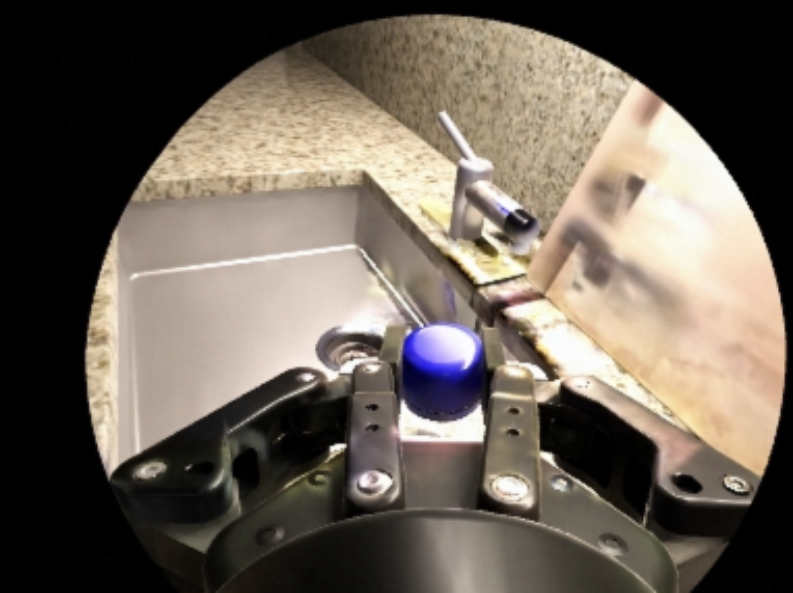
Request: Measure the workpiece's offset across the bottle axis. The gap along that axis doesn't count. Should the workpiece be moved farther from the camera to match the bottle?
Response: Yes

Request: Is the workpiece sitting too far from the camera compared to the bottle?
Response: No

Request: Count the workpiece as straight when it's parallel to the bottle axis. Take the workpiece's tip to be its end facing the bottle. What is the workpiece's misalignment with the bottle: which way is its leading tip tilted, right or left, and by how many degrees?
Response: Right, 8 degrees

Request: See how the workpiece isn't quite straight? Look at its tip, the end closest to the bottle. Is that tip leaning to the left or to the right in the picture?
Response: Right

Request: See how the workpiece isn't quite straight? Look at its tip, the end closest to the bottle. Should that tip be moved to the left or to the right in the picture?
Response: Left

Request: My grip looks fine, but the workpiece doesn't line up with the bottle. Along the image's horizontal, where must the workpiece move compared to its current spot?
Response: To the left of it.

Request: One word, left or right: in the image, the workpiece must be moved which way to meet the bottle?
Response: left
